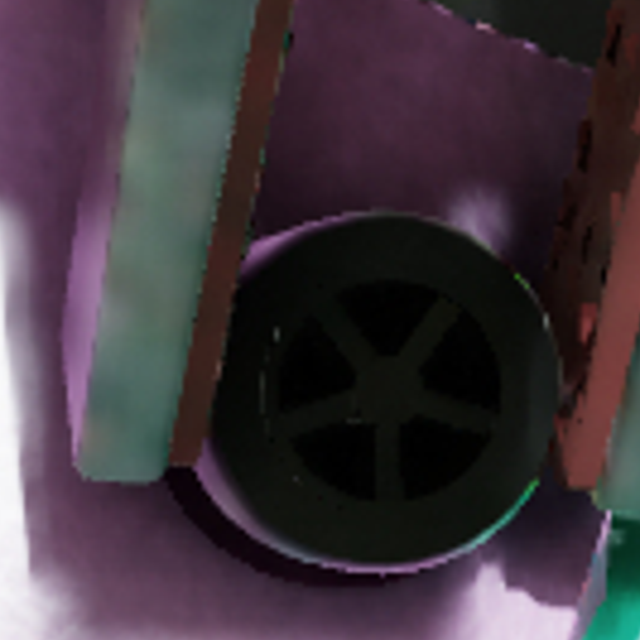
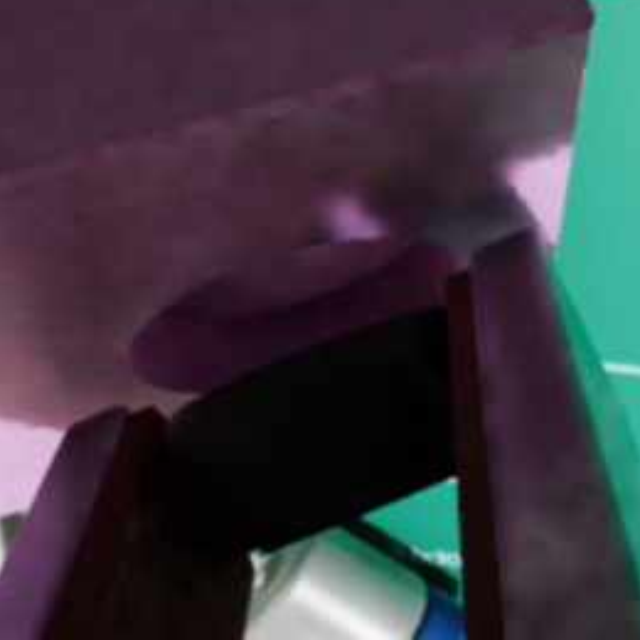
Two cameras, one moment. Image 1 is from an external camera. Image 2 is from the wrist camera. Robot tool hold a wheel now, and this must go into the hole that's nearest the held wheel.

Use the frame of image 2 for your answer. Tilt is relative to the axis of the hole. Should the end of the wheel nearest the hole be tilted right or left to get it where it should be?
right
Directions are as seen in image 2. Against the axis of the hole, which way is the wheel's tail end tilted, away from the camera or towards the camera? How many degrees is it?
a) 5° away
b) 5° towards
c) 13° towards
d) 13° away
d
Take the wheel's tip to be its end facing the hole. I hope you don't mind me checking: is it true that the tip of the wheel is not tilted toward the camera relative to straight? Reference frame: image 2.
No
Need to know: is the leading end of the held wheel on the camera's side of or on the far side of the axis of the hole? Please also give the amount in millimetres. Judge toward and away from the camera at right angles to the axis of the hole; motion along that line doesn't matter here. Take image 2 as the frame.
0 mm
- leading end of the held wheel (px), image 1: x=354, y=391
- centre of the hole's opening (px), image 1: x=339, y=405
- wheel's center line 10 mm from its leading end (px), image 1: x=386, y=391
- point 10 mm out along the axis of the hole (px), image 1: x=370, y=370
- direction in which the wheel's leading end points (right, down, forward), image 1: [-0.44, 0.04, 0.90]
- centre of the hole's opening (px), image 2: x=301, y=321
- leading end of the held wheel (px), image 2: x=316, y=364
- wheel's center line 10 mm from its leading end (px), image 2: x=363, y=490
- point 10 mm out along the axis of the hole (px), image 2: x=335, y=443
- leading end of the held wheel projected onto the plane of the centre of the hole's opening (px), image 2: x=303, y=319
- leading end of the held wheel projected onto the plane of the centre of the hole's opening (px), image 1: x=343, y=404
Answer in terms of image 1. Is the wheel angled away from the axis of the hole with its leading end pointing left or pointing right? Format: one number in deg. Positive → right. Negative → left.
-1
